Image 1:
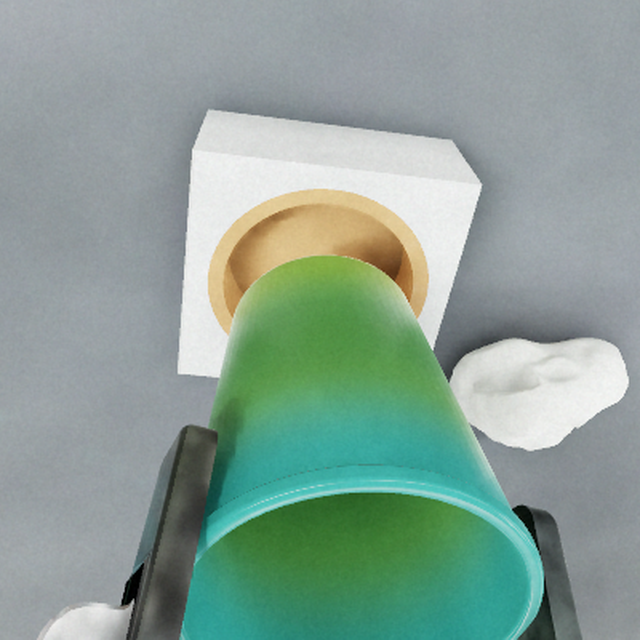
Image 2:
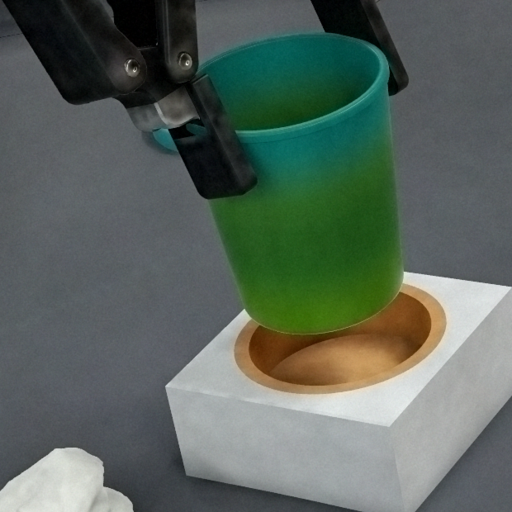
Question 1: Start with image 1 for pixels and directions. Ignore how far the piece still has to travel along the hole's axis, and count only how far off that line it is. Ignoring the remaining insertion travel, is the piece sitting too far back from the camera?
Yes.

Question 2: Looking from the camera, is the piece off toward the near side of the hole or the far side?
Far side

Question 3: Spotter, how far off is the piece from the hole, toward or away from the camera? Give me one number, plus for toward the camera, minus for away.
-2.4 mm
